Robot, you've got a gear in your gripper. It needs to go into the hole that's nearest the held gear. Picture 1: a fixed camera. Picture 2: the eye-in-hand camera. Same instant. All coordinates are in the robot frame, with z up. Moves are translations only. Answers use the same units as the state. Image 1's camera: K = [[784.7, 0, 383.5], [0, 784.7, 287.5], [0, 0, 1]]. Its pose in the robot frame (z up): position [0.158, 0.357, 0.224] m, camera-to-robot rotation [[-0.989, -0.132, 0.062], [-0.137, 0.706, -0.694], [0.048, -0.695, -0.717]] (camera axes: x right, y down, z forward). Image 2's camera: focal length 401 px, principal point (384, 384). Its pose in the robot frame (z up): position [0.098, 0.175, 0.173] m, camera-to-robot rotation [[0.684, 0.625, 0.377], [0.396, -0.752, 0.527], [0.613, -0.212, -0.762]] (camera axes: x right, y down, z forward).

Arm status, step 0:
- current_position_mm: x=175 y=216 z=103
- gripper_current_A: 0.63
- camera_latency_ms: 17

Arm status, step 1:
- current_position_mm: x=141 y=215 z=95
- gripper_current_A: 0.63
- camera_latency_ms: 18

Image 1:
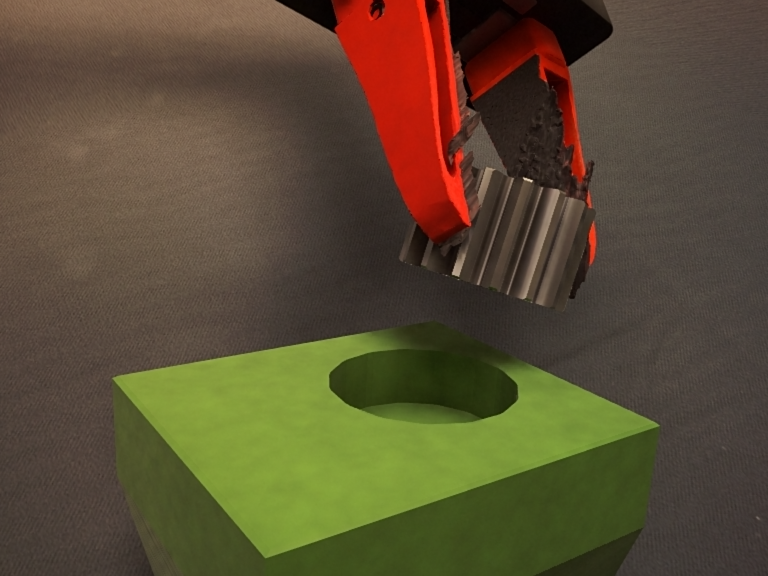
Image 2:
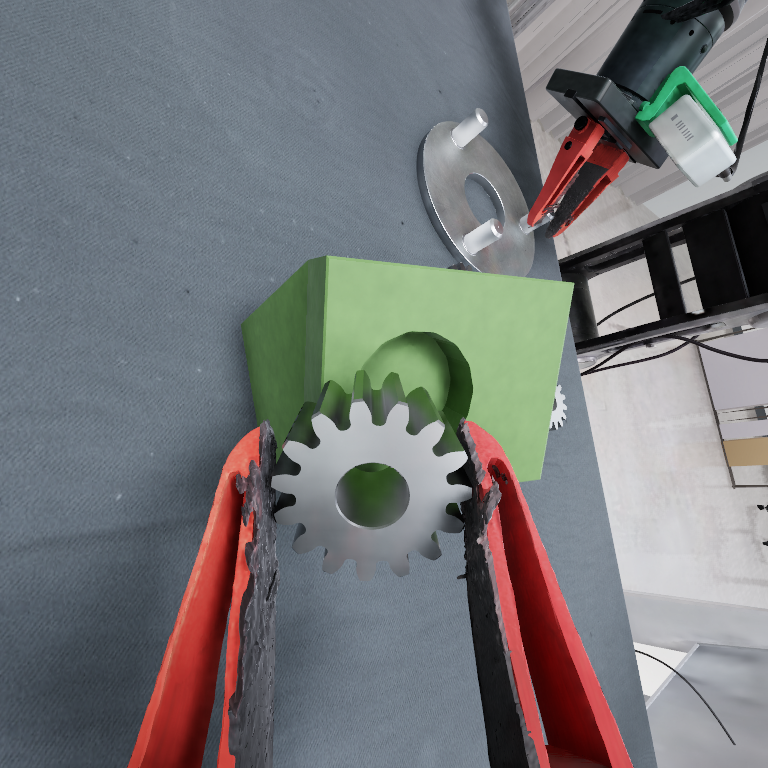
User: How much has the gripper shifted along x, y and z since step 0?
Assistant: x=-34 y=-1 z=-8
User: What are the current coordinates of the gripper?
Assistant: x=141 y=215 z=95
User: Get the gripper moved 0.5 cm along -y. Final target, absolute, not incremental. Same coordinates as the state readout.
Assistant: x=141 y=210 z=95
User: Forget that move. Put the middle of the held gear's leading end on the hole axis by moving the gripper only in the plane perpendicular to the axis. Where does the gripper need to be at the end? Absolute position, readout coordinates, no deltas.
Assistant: x=153 y=233 z=104
